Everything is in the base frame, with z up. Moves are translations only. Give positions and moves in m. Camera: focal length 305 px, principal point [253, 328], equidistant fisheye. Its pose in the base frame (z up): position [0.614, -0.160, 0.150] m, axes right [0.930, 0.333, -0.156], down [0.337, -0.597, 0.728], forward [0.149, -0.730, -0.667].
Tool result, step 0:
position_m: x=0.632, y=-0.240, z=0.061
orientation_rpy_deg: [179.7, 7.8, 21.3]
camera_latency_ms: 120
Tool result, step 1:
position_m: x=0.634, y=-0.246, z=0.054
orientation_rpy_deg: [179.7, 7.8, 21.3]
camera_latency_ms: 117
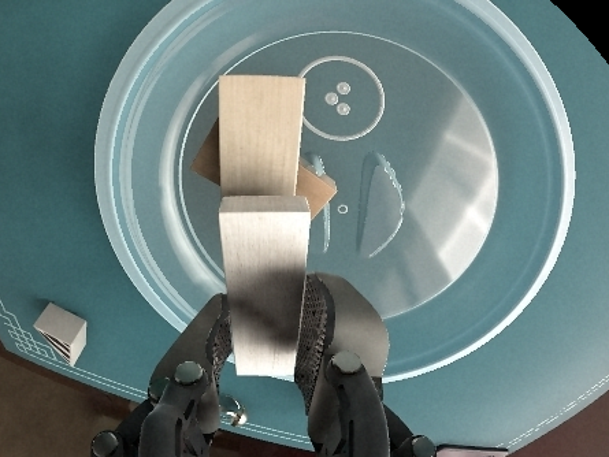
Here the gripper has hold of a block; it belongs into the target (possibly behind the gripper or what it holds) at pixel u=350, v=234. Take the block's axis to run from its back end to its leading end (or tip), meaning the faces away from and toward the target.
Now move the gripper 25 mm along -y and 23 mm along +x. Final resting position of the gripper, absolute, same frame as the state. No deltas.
x=0.657, y=-0.271, z=0.054

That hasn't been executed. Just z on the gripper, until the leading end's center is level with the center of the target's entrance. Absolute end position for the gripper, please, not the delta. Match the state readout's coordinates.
x=0.634, y=-0.246, z=0.044
